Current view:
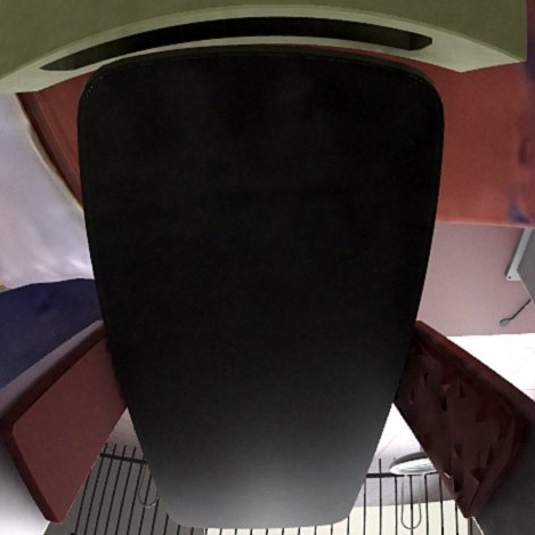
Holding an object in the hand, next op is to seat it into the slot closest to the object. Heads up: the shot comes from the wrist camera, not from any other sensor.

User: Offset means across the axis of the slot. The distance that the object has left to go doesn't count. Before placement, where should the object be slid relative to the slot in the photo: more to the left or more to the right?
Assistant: It should be slid more to the left.
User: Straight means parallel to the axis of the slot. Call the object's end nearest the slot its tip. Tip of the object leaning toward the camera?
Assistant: No
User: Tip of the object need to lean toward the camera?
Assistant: Yes
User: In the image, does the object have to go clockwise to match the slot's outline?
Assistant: No.
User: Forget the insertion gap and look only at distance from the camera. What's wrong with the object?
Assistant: Too far from the camera.
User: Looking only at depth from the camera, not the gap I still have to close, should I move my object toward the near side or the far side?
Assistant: Toward the near side.
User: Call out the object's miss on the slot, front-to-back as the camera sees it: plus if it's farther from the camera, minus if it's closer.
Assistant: +1.3 mm
